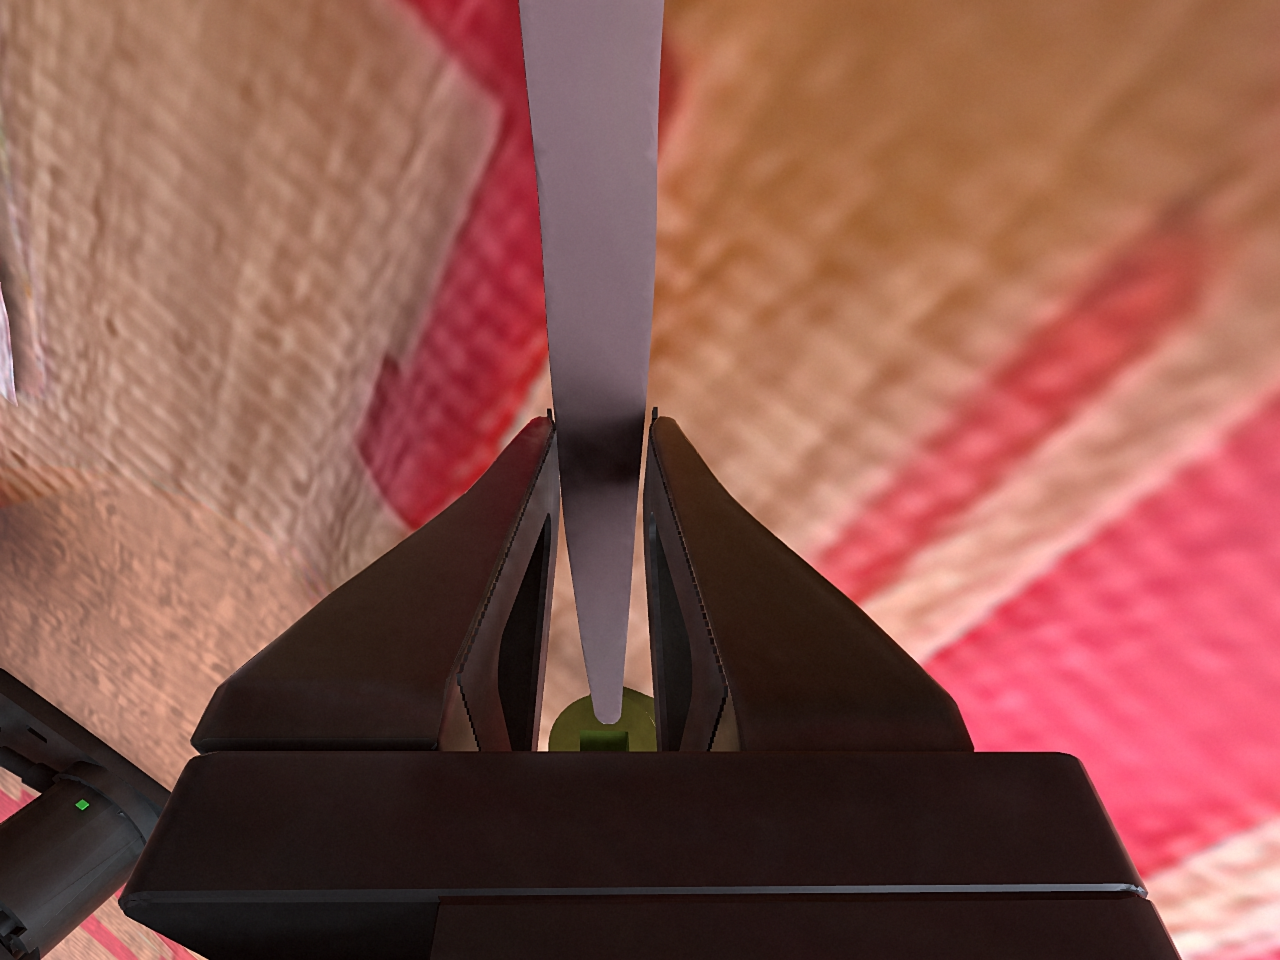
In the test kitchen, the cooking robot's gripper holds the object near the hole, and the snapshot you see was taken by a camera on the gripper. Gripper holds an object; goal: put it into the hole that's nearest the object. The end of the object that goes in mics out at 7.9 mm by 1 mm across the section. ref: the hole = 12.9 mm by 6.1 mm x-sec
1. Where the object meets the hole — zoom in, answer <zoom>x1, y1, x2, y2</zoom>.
<zoom>520, 630, 680, 790</zoom>
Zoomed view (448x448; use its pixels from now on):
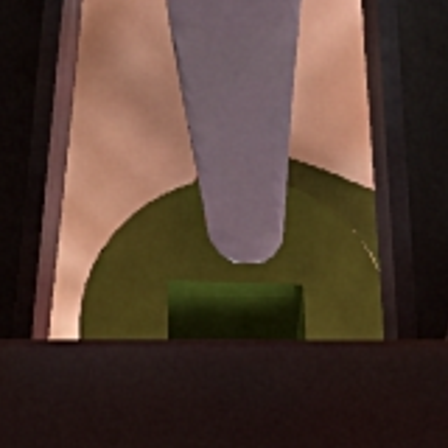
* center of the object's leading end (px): [245, 261]
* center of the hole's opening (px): [236, 313]
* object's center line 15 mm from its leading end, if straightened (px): [254, 169]

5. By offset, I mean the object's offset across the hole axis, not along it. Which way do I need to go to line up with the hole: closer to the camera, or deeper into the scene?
Closer to the camera.

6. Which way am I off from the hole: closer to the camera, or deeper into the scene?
Deeper into the scene.

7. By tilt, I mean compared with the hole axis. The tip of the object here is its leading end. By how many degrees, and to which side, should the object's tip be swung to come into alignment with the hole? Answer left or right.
4 degrees, left
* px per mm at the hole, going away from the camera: 10.4
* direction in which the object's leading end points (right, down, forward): [-0.02, 0.84, 0.54]

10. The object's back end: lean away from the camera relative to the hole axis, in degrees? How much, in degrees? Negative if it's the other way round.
8

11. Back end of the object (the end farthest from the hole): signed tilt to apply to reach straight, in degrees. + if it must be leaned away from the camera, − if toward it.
-8°
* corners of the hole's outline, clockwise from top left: [167, 280], [306, 284], [306, 347], [163, 343]
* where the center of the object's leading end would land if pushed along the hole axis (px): [242, 294]
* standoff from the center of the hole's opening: 6 mm
